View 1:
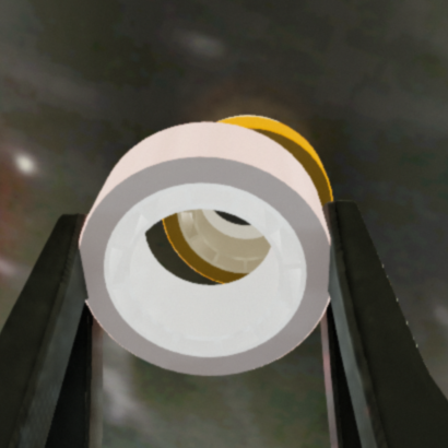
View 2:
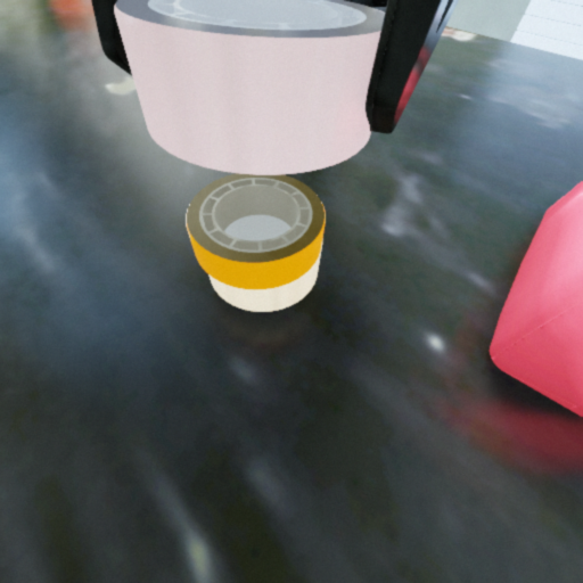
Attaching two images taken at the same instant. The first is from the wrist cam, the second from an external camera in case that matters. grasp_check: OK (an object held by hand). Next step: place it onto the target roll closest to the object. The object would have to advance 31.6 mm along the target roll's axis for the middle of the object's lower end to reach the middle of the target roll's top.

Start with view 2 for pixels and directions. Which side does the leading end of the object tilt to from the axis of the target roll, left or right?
left
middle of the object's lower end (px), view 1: x=208, y=230
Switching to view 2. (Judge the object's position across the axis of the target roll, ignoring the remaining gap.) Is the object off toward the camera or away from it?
toward
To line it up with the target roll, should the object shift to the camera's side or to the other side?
the other side
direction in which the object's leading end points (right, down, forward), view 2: [-0.05, 0.65, 0.76]
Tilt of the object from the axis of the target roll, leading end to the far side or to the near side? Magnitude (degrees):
near side, 5 degrees
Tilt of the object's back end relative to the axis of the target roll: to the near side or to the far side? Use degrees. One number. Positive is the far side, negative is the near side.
5
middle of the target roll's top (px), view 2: x=256, y=211
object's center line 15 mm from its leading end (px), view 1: x=204, y=269
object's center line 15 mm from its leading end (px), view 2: x=260, y=24
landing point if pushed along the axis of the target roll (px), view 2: x=267, y=233
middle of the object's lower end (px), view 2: x=262, y=120
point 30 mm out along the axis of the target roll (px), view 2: x=248, y=106
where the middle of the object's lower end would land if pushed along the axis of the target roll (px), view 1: x=216, y=181
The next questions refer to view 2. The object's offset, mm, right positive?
3 mm
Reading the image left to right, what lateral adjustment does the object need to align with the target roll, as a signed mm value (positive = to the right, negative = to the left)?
-3 mm
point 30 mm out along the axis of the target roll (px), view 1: x=245, y=262
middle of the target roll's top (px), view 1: x=246, y=211
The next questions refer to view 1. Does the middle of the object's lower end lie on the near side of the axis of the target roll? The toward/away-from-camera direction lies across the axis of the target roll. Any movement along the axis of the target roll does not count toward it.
yes
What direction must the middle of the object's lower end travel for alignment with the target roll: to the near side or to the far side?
far side
